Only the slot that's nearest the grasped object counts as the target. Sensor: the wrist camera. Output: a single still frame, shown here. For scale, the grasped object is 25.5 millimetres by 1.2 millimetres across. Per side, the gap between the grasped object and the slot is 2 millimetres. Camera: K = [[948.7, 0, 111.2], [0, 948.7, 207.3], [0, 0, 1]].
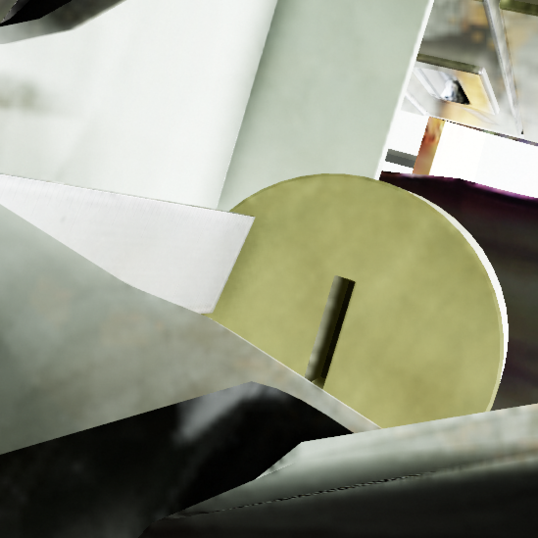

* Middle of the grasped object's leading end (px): x=232, y=264
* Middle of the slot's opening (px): x=327, y=335
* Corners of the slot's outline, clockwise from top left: x=334, y=274, x=355, y=281, x=320, y=397, x=300, y=389
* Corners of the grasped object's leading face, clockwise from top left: x=251, y=214, x=255, y=216, x=212, y=313, x=208, y=311
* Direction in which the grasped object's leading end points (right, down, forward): [0.50, 0.07, 0.86]
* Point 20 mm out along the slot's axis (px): x=309, y=344

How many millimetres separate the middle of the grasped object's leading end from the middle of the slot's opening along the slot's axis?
Can't tell exactly when looking along the axis: about 0 to 24 mm. A look from the side would help.
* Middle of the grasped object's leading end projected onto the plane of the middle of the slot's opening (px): x=248, y=263
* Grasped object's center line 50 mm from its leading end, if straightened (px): x=155, y=270

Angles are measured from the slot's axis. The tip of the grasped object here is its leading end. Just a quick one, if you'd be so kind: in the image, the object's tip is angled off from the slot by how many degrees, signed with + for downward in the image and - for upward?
+2°

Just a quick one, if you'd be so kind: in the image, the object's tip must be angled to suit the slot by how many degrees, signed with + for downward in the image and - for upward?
-2°

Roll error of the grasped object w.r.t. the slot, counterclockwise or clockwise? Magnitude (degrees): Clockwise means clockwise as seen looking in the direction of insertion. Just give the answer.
Clockwise, 8°

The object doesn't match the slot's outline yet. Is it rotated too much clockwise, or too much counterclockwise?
It's rotated too much clockwise.

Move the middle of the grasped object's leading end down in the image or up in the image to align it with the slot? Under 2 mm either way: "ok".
Down

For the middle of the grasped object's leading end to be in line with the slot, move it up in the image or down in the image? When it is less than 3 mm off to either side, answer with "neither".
Down

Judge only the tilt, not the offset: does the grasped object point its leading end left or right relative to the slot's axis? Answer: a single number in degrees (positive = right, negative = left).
6

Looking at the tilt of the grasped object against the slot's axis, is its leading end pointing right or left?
Right
